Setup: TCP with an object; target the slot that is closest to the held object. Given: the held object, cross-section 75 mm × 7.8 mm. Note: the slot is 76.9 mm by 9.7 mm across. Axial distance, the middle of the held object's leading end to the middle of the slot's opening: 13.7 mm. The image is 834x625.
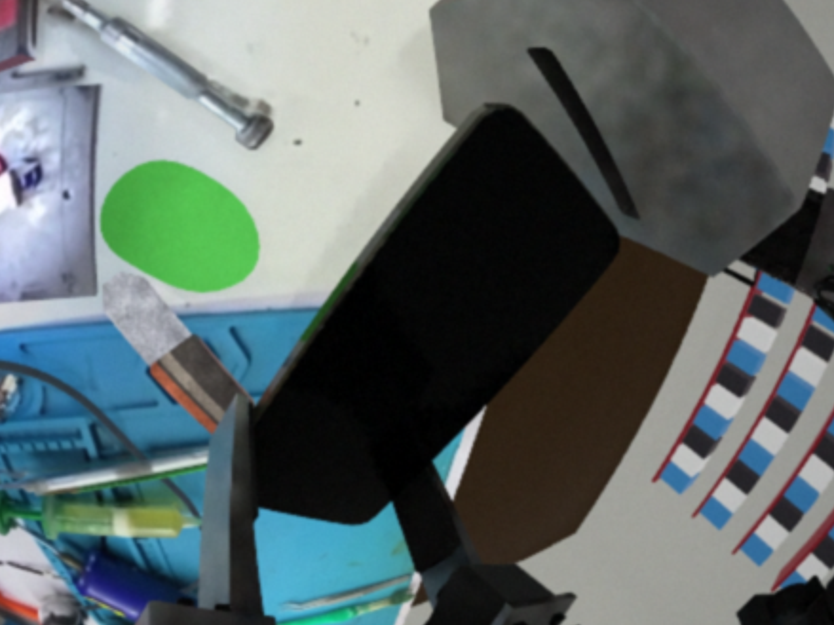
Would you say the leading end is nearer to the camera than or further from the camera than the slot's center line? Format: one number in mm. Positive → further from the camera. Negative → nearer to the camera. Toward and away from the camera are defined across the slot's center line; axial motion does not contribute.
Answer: 0.0
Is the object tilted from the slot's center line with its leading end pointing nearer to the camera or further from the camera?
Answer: nearer
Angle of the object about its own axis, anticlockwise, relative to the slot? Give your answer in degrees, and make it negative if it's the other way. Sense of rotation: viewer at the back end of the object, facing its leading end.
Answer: 5
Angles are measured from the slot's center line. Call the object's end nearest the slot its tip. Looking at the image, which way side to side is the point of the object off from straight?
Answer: Right
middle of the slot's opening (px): (595, 144)
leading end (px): (573, 174)
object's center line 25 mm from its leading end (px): (523, 234)
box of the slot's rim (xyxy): [527, 47, 638, 219]
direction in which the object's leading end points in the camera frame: [0.61, -0.74, -0.29]
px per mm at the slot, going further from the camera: 1.5
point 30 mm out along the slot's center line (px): (543, 212)
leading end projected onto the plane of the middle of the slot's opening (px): (595, 144)
